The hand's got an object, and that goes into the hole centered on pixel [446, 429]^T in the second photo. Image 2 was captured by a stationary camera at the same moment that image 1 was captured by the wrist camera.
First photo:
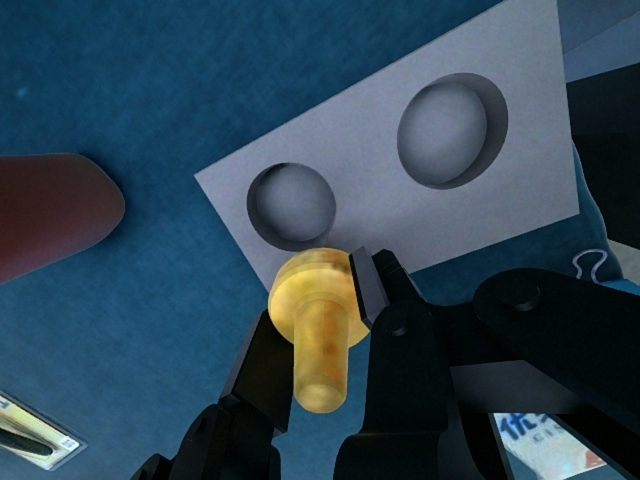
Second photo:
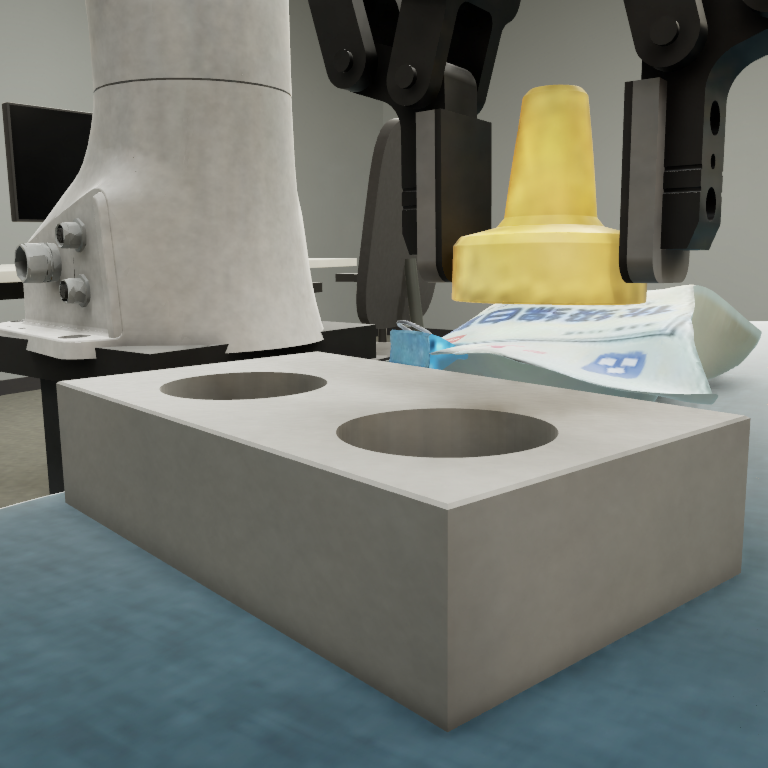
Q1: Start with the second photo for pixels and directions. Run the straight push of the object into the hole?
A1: Not yet. Shift the object 20.4 mm left and 27.1 mm to the near side. Then guide it straight in.
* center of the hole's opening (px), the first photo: (290, 210)
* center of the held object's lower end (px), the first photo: (323, 291)
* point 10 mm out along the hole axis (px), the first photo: (286, 215)
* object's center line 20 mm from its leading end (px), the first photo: (321, 324)
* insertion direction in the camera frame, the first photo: [0.07, -0.37, 0.93]
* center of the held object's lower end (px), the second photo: (547, 303)
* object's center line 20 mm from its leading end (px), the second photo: (548, 210)
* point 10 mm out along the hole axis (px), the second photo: (446, 379)
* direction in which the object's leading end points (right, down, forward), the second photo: [0.01, 0.99, 0.15]
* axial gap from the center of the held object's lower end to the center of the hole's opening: 22.7 mm
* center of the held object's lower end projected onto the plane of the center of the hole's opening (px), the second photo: (545, 404)
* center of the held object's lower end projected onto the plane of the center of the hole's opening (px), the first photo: (325, 266)
